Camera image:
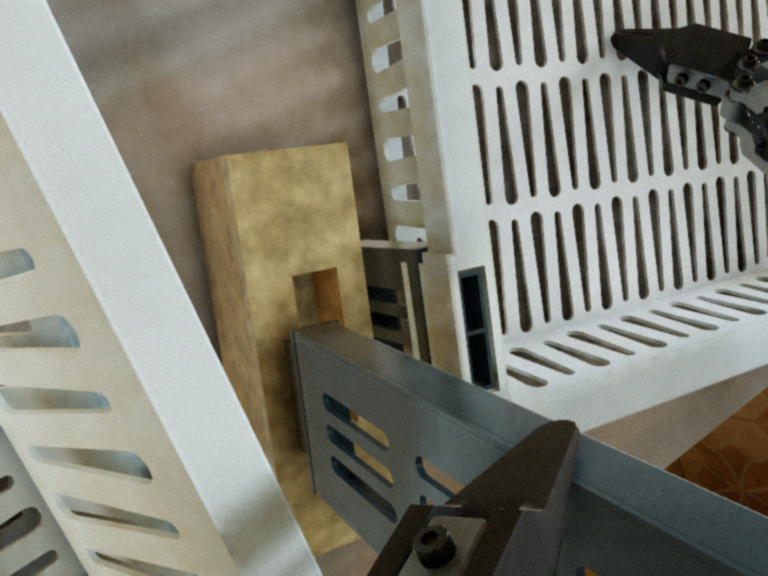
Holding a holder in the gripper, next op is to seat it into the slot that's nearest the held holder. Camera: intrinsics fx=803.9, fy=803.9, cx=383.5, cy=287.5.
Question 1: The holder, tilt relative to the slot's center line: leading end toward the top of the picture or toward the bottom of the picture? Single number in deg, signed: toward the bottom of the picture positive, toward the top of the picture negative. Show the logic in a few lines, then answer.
Leading end at (303, 391)
50 mm back along its center line: (366, 436)
If it were straight, that would be at (377, 420)
The difference has a component of 18.3 px toward the bottom of the picture
At about 3.55 px/mm, that's 18.3 / 3.55 = 5.2 mm
Its back end leans asin(5.2 / 50) = 6° that way, so its leading end points toward the top of the picture
Answer: -6

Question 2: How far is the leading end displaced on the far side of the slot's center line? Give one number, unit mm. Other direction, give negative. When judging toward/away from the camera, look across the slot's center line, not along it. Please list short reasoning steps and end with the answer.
Leading end at (303, 391), slot at (326, 350)
Gap along the axis ≈ 2.0 mm
Pushed straight in, it lands at (301, 390)
Its miss has a component of 11.0 px nearer to the camera
Scale that way ≈ 2.59 px/mm
Offset = 11.0 / 2.59 = 4.2 mm
Answer: -4.2

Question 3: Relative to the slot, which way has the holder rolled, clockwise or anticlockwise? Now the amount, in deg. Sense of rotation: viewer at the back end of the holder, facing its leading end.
anticlockwise, 1 deg

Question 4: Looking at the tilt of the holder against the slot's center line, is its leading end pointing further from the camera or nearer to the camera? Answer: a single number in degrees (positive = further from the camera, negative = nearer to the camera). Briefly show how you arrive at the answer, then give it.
If it were straight, the holder would be seen about 27° from end-on
It's seen about 26° from end-on
Its back end leans 27 - 26 = 1° nearer to the camera, so its leading end points further from the camera
Answer: 1

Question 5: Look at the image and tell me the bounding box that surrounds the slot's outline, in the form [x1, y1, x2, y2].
[291, 267, 358, 434]

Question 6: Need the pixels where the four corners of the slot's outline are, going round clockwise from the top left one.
(291, 275), (336, 267), (358, 421), (315, 434)

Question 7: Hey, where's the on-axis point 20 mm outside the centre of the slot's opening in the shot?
(353, 358)

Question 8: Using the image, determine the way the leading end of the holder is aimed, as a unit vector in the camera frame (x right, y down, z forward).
[-0.45, -0.14, 0.88]

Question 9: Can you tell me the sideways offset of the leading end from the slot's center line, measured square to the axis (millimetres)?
16.2 mm
